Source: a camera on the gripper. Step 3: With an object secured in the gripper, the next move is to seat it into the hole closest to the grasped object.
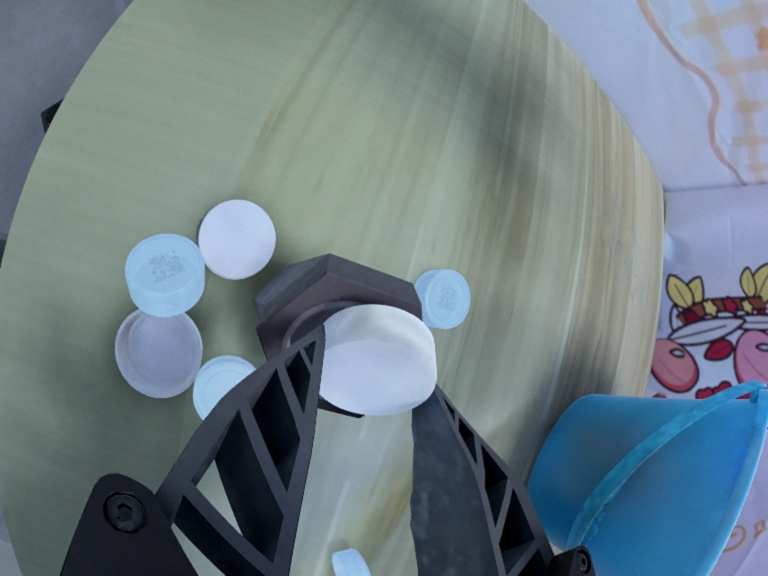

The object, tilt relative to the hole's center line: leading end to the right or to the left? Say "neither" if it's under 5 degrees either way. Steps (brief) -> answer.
Leading end at (375, 348)
10 mm back along its center line: (373, 377)
If it were straight, that would be at (378, 371)
The difference has a component of 5.0 px to the left
At about 3.97 px/mm, that's 5.0 / 3.97 = 1.3 mm
Its tail end leans asin(1.3 / 10) = 7° that way, so its leading end points to the right
Answer: Right

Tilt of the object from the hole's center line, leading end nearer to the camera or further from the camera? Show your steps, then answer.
If it were straight, the object would be seen about 36° from end-on
It's seen about 48° from end-on
Its tail end leans 48 - 36 = 12° further from the camera, so its leading end points nearer to the camera
Answer: Nearer

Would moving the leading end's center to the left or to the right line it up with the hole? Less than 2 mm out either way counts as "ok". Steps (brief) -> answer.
Leading end at (375, 348), hole at (344, 357)
Gap along the axis ≈ 5.1 mm
Pushed straight in, it lands at (373, 338)
Its miss has a component of 30.2 px to the right
Scale that way ≈ 3.43 px/mm
Offset = 30.2 / 3.43 = 8.8 mm
Answer: Left

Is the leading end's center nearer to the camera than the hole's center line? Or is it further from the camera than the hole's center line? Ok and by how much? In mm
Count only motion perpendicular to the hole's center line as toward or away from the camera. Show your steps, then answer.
Leading end at (375, 348), hole at (344, 357)
Gap along the axis ≈ 5.1 mm
Pushed straight in, it lands at (373, 338)
Its miss has a component of 17.8 px nearer to the camera
Scale that way ≈ 2.78 px/mm
Offset = 17.8 / 2.78 = 6.4 mm
Answer: Nearer, 6.4 mm
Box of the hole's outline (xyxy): [286, 305, 403, 399]
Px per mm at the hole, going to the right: 3.4
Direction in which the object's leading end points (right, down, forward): [0.03, -0.61, 0.79]
